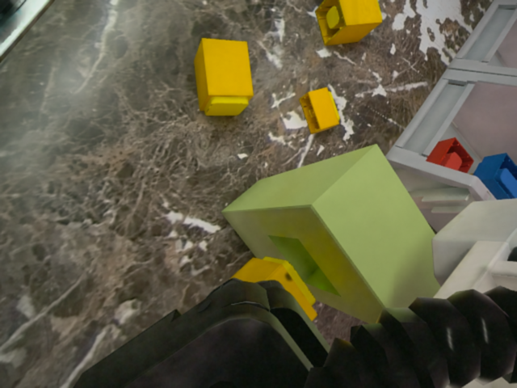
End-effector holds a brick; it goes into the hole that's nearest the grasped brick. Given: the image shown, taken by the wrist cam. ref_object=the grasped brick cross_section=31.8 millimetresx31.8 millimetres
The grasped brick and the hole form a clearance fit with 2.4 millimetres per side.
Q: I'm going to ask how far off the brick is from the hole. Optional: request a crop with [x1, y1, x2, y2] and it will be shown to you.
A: [230, 210, 390, 370]
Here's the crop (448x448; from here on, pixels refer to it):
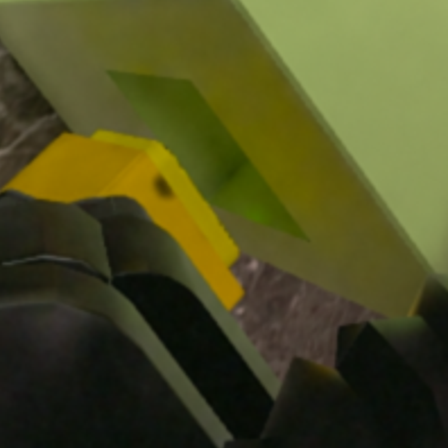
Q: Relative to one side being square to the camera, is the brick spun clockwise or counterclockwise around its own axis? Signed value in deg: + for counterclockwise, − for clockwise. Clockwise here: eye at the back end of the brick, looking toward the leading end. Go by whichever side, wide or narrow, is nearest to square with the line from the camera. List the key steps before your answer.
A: Across its leading end, its midline runs from [126, 133] to [203, 243]
Square to the camera, that would run from [115, 136] to [218, 244]
So it's rolled about 28° clockwise
Final answer: -28
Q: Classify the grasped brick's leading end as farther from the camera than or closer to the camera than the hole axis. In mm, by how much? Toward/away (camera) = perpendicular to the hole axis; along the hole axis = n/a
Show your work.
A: Leading end at [165, 189], hole at [199, 148]
Gap along the axis ≈ 9.9 mm
Pushed straight in, it lands at [201, 153]
Its miss has a component of 1.1 px farther from the camera
Scale that way ≈ 1.51 px/mm
Offset = 1.1 / 1.51 = 0.7 mm
Final answer: farther, 0.7 mm
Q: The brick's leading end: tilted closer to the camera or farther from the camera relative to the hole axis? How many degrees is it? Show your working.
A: If it were straight, the brick would be seen about 77° from end-on
It's seen about 72° from end-on
Its back end leans 77 - 72 = 5° closer to the camera, so its leading end points farther from the camera
Final answer: farther, 5°
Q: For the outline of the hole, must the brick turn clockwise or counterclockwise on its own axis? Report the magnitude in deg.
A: counterclockwise, 2°
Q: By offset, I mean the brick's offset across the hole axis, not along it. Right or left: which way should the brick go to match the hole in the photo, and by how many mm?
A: Left, 0.9 mm
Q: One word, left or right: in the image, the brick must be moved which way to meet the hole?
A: left
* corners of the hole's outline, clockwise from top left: [104, 69], [190, 80], [311, 242], [206, 202]
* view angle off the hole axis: 74°
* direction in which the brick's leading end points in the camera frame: [0.71, -0.58, 0.40]
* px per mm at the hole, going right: 5.5
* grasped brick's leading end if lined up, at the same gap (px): [163, 185]
